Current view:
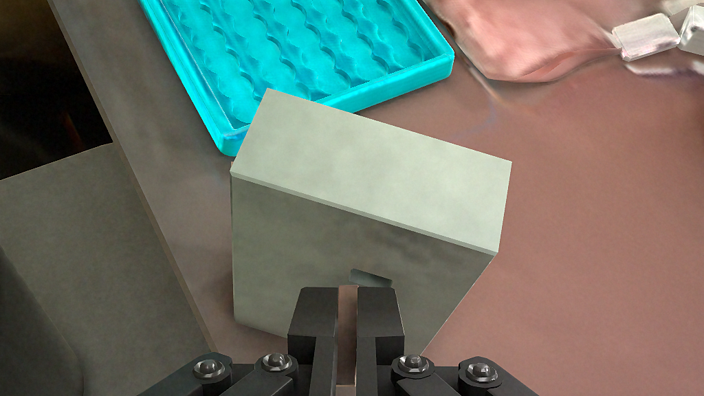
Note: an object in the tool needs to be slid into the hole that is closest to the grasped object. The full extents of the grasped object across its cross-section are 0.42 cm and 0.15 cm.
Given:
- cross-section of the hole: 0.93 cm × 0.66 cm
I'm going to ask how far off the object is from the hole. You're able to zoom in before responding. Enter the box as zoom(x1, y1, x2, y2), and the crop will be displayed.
zoom(260, 206, 450, 396)
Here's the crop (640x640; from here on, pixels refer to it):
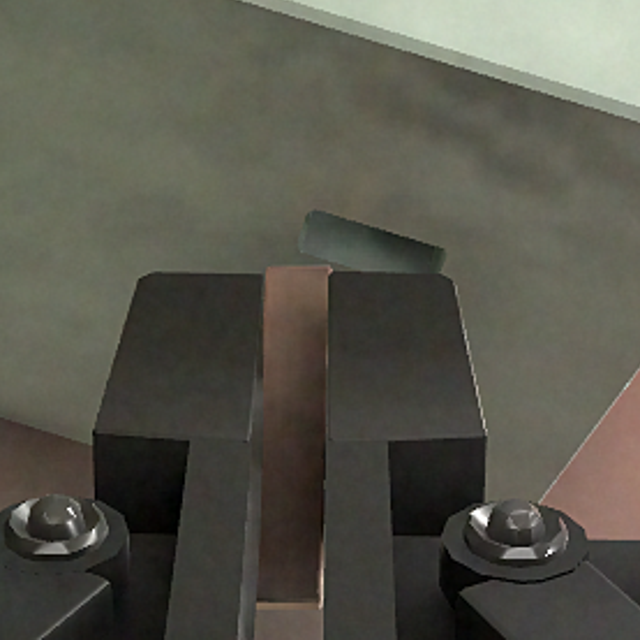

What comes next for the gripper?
Tilt the object's back end 12° left and 3° to the far side, pivoting on its leading end. Roll it 13° clockwise, as seen from its back end. Shift the object 4 mm right. Then slide it straight in.

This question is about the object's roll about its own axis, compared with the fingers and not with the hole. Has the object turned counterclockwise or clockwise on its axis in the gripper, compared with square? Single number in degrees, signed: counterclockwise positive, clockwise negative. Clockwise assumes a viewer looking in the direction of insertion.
5

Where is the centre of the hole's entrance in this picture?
[370, 250]

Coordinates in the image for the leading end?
[299, 270]

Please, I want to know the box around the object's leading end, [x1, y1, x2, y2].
[265, 264, 333, 276]

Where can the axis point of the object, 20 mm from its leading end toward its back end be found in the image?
[286, 579]

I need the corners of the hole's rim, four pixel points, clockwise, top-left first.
[308, 207], [450, 250], [430, 291], [294, 250]

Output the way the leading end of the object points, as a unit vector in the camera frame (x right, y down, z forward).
[0.04, -0.81, 0.58]

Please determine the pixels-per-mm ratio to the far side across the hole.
6.9

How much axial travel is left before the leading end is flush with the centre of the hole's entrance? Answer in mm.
3 mm

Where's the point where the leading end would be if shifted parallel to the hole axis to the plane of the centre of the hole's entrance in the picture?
[310, 235]

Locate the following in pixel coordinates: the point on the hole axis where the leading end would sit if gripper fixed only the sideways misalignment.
[361, 285]

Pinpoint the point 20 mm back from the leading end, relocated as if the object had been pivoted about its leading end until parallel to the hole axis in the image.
[212, 572]
